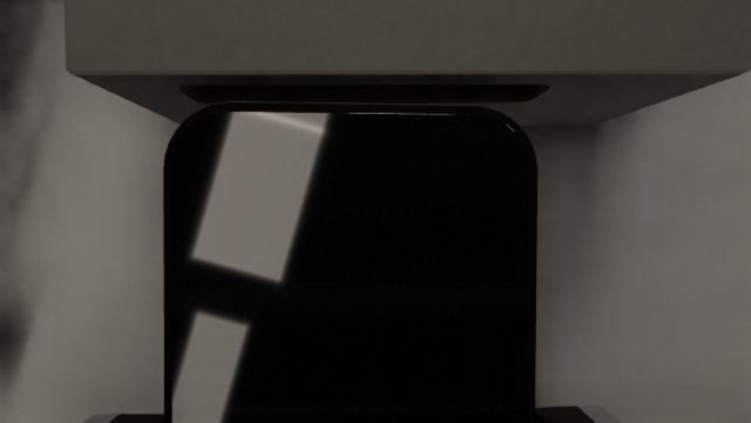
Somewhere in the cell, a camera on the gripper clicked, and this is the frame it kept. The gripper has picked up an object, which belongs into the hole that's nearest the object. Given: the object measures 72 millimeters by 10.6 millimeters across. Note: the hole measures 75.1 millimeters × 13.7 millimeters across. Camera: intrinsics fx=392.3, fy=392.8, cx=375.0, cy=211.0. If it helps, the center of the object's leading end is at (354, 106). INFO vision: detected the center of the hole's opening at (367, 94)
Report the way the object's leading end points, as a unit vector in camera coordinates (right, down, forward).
[0.00, -1.00, -0.01]

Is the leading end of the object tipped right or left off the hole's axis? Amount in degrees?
Right, 1°

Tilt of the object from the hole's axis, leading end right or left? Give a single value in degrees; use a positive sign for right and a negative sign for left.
+1

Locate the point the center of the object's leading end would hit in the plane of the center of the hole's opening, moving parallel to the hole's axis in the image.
(354, 88)

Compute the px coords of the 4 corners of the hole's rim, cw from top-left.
(170, 85), (557, 84), (527, 102), (199, 104)

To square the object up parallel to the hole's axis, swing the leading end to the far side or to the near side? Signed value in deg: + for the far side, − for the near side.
0

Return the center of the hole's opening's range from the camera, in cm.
8.7 cm

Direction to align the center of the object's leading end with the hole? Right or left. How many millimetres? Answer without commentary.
Right, 2.7 mm

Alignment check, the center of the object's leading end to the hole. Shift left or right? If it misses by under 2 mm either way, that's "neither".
Right

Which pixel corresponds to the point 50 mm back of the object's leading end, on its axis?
(353, 356)

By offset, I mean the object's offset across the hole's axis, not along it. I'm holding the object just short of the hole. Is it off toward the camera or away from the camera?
It's off toward the camera.

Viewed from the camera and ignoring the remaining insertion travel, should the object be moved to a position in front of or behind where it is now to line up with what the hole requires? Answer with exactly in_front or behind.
behind

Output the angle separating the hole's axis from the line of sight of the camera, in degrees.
74°
